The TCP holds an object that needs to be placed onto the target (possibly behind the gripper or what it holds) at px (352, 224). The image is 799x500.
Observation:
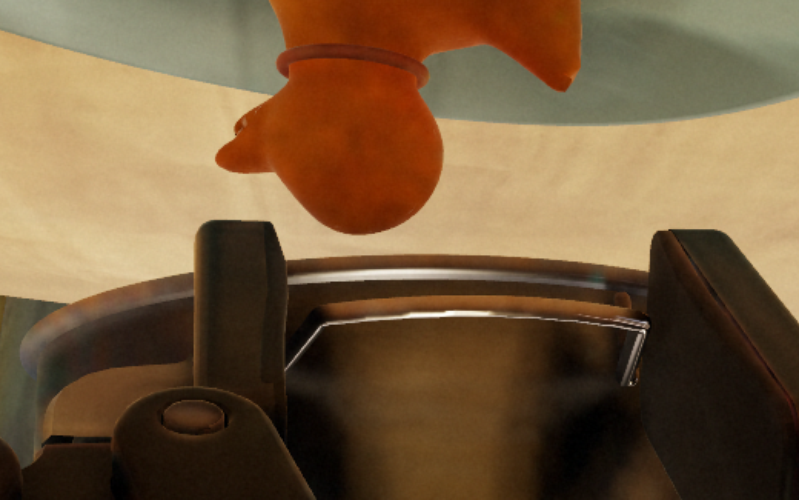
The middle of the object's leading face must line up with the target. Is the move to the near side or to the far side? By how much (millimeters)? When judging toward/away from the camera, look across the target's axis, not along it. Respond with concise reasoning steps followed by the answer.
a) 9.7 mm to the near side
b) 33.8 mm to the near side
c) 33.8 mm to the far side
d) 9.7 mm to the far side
Leading end at [392, 353], target at [352, 224]
Gap along the axis ≈ 17.6 mm
Pushed straight on, it lands at [404, 217]
Its miss has a component of 12.9 px to the near side
Scale that way ≈ 1.33 px/mm
Offset = 12.9 / 1.33 = 9.7 mm
Final answer: d

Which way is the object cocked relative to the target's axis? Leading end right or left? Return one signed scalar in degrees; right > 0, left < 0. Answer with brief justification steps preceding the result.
Leading end at [392, 353]
10 mm back along its center line: [396, 434]
If it were straight, that would be at [386, 434]
The difference has a component of 10.5 px right
At about 8.01 px/mm, that's 10.5 / 8.01 = 1.3 mm
Its rear end leans asin(1.3 / 10) = 7° that way, so its leading end points left
Final answer: -7

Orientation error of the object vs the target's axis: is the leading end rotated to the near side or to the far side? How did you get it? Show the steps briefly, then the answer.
If it were straight, the object would be seen about 84° from end-on
It's seen about 77° from end-on
Its rear end leans 84 - 77 = 7° to the near side, so its leading end points to the far side
Final answer: far side

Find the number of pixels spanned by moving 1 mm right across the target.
7.3

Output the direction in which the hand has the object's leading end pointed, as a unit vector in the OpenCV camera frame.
[0.01, -0.88, 0.47]

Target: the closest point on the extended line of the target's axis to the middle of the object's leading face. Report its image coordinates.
[340, 355]
